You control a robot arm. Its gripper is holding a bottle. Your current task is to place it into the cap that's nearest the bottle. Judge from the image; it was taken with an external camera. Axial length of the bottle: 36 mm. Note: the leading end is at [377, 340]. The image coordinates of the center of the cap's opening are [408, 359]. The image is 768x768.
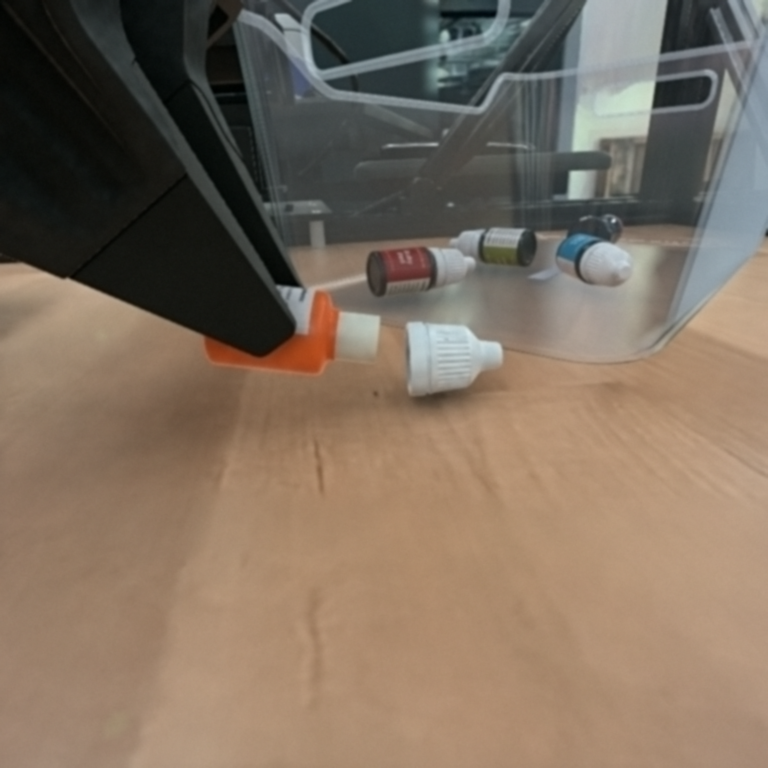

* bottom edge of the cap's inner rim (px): [409, 390]
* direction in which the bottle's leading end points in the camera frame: [0.99, 0.11, 0.05]
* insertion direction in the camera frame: [1.00, -0.05, 0.02]
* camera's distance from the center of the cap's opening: 11.8 cm
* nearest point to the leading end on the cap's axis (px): [377, 360]
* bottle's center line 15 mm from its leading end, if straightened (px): [310, 343]
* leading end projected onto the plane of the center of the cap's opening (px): [408, 338]

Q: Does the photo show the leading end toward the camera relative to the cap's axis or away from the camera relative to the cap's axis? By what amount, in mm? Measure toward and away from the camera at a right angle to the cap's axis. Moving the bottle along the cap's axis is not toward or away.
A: Can't tell exactly from this view: probably between 13.0 mm toward and 1.0 mm away. I'd look again from closer, or from another side.

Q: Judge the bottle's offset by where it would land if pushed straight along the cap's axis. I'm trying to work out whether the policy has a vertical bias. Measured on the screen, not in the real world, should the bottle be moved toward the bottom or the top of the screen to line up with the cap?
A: Bottom

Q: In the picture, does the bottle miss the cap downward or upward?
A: It misses upward in the picture.

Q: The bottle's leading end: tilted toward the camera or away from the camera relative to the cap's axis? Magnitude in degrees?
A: away, 1°
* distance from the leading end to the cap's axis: 6.4 mm
